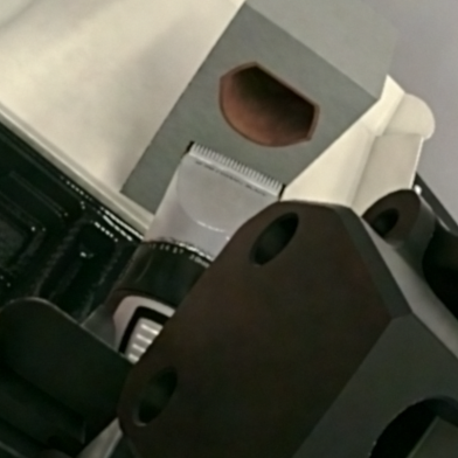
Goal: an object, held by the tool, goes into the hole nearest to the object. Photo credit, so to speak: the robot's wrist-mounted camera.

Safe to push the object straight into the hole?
Not yet. Tilt the object's back end 3.3° closer to the camera, pivoting on its leading end. Move the object 5 mm closer to the camera. Then push it straight in.
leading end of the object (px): (239, 161)
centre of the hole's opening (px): (266, 108)
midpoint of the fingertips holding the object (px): (137, 351)
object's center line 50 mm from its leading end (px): (191, 259)
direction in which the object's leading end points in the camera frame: [0.36, -0.77, 0.53]
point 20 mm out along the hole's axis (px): (251, 135)
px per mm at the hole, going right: 2.3
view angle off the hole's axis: 39.4°
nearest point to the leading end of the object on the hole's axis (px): (242, 153)
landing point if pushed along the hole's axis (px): (263, 115)
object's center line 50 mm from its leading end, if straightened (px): (191, 254)
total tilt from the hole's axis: 3.4°
